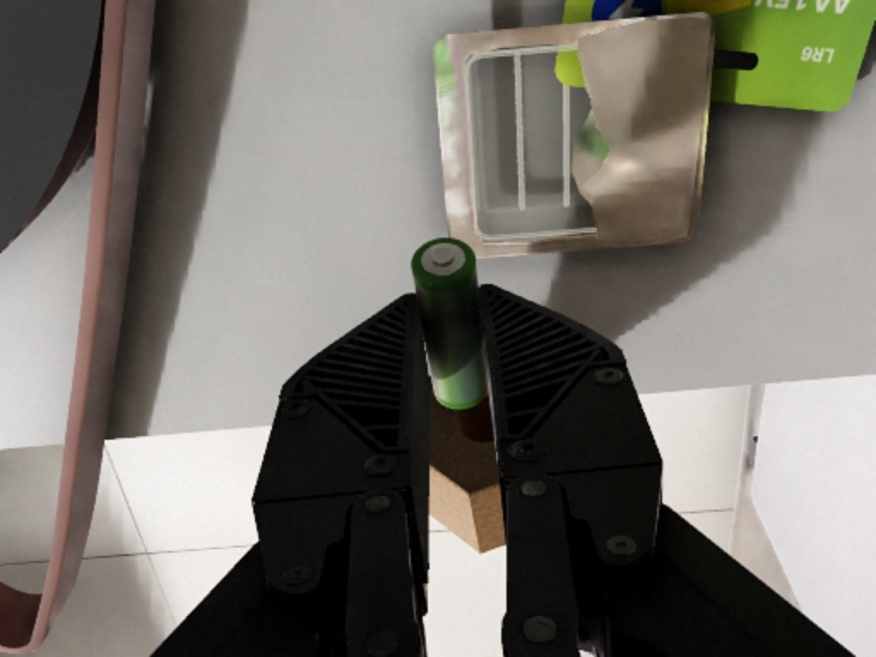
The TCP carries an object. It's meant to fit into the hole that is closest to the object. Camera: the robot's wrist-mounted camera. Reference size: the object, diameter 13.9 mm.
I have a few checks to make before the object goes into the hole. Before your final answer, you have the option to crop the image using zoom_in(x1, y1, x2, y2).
zoom_in(320, 250, 570, 500)
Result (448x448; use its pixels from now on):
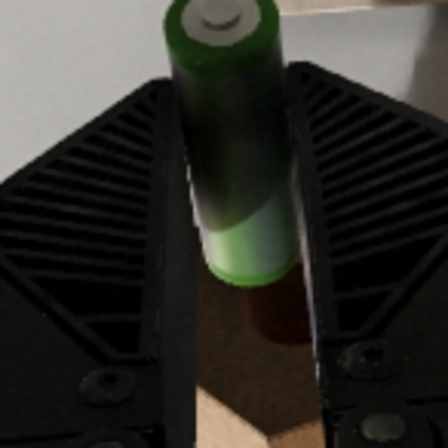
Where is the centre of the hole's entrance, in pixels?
(295, 303)
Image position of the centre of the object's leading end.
(252, 249)
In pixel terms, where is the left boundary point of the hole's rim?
(246, 310)
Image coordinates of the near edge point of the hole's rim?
(302, 344)
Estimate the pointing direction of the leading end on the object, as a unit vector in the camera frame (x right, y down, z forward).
[0.10, 0.62, 0.78]
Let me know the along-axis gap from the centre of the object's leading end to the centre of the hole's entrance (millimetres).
16 mm
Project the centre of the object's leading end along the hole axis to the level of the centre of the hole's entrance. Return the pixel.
(263, 310)
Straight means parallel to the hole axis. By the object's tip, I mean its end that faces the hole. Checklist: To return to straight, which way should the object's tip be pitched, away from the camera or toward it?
The tip should be pitched 2° toward the camera.
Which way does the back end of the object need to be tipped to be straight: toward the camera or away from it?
The back end needs to be tipped away from the camera.
